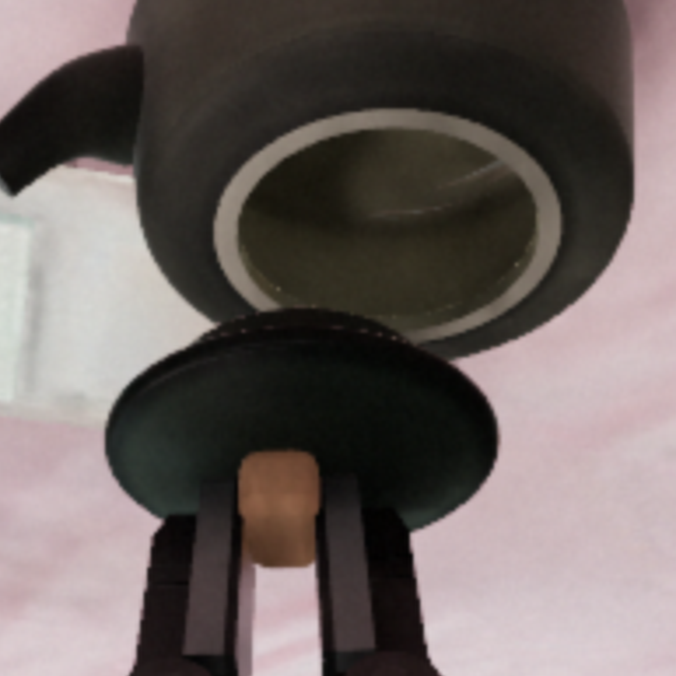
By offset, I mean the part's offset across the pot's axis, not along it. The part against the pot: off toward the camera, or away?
away
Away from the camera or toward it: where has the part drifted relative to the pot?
Away from it
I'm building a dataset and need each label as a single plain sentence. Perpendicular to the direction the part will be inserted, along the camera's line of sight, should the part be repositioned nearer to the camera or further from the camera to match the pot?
It should be repositioned nearer to the camera.
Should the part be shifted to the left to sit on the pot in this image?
No
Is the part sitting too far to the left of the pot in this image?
Yes
